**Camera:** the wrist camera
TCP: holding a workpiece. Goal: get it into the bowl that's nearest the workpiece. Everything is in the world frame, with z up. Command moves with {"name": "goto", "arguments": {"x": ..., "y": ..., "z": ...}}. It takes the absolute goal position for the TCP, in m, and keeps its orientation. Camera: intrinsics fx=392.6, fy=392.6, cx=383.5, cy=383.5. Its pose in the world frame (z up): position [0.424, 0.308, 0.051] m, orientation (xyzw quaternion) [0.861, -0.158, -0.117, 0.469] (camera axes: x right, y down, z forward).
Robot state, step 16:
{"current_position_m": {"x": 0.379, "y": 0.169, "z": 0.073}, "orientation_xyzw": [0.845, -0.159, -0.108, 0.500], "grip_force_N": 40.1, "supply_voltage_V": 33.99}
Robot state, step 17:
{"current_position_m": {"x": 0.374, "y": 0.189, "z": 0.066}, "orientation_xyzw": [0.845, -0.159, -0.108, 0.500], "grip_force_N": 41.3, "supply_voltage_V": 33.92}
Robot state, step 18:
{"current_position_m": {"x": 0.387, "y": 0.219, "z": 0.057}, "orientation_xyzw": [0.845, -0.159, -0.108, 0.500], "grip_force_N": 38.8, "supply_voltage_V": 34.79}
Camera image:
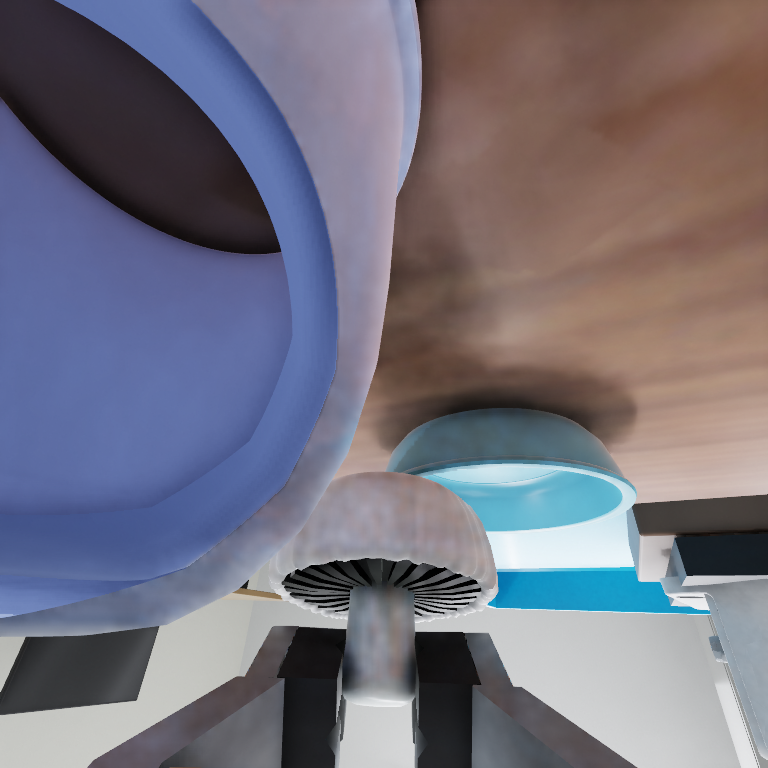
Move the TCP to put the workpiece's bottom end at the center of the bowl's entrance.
{"name": "goto", "arguments": {"x": 0.407, "y": 0.183, "z": 0.049}}

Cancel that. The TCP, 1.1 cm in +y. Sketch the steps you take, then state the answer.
Now at {"x": 0.387, "y": 0.219, "z": 0.057}
Move by {"x": 0.000, "y": 0.011, "z": 0.000}
x: 0.387 + 0.000 = 0.387
y: 0.219 + 0.011 = 0.230
z: 0.057 + 0.000 = 0.057
Answer: {"name": "goto", "arguments": {"x": 0.387, "y": 0.230, "z": 0.057}}
